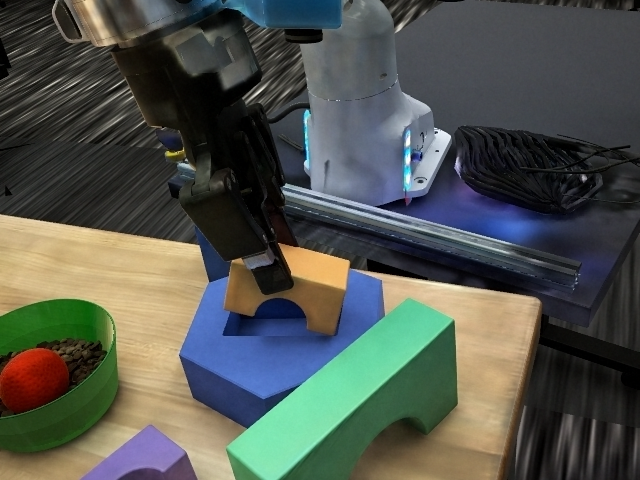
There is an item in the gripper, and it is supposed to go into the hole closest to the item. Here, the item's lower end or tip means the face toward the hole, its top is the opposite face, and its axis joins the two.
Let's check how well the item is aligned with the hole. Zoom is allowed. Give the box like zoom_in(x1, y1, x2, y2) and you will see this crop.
zoom_in(180, 190, 390, 400)
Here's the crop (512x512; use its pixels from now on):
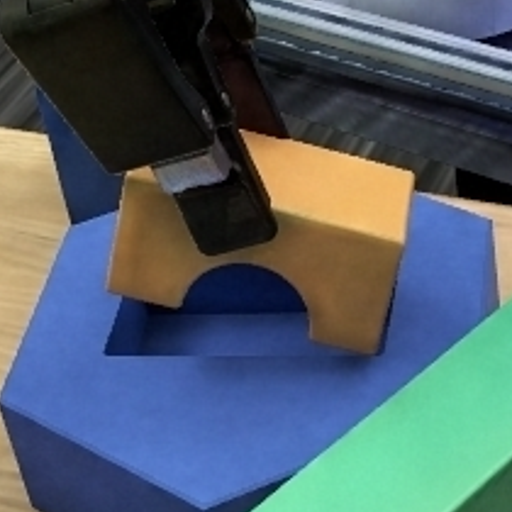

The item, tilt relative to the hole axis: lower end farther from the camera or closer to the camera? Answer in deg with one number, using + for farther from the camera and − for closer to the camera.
-1

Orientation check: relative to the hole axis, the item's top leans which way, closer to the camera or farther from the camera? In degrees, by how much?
farther, 1 degree

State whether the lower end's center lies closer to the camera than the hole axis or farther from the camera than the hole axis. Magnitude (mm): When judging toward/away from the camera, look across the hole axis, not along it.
closer, 9 mm

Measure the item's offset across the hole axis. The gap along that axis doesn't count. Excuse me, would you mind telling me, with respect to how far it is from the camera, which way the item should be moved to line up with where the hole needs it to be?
Farther from the camera

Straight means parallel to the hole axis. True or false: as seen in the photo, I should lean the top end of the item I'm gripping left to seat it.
True
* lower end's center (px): (249, 287)
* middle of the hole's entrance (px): (254, 305)
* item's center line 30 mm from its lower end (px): (271, 200)
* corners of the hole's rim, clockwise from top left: (135, 259), (400, 255), (385, 355), (101, 356)
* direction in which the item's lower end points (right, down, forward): [-0.23, 0.84, 0.49]
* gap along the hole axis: 14 mm
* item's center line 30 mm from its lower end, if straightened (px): (233, 203)
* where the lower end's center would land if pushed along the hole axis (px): (257, 325)
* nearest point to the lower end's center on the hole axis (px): (246, 267)
